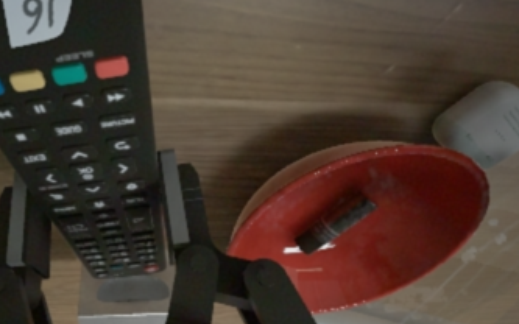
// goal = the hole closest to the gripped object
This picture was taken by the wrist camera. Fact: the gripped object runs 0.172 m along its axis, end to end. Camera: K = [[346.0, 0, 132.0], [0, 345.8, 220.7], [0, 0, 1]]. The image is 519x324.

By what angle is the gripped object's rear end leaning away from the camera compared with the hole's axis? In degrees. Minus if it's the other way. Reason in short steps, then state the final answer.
Leading end at (129, 267)
50 mm back along its center line: (115, 227)
If it were straight, that would be at (129, 204)
The difference has a component of 19.2 px nearer to the camera
At about 1.41 px/mm, that's 19.2 / 1.41 = 13.6 mm
Its rear end leans asin(13.6 / 50) = 16° that way, so its leading end points further from the camera
So: -16
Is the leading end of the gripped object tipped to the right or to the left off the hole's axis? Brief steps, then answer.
Leading end at (129, 267)
50 mm back along its center line: (115, 227)
If it were straight, that would be at (129, 204)
The difference has a component of 13.0 px to the left
At about 2.06 px/mm, that's 13.0 / 2.06 = 6.3 mm
Its rear end leans asin(6.3 / 50) = 7° that way, so its leading end points to the right
So: Right
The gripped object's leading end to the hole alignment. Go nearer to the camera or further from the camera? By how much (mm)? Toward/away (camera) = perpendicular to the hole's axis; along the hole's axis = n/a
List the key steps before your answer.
Leading end at (129, 267), hole at (132, 288)
Gap along the axis ≈ 21.7 mm
Pushed straight in, it lands at (129, 288)
Its miss has a component of 0.2 px nearer to the camera
Scale that way ≈ 1.3 px/mm
Offset = 0.2 / 1.3 = 0.2 mm
So: Further, 0.2 mm
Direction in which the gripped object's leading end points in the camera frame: [0.13, 0.50, 0.86]
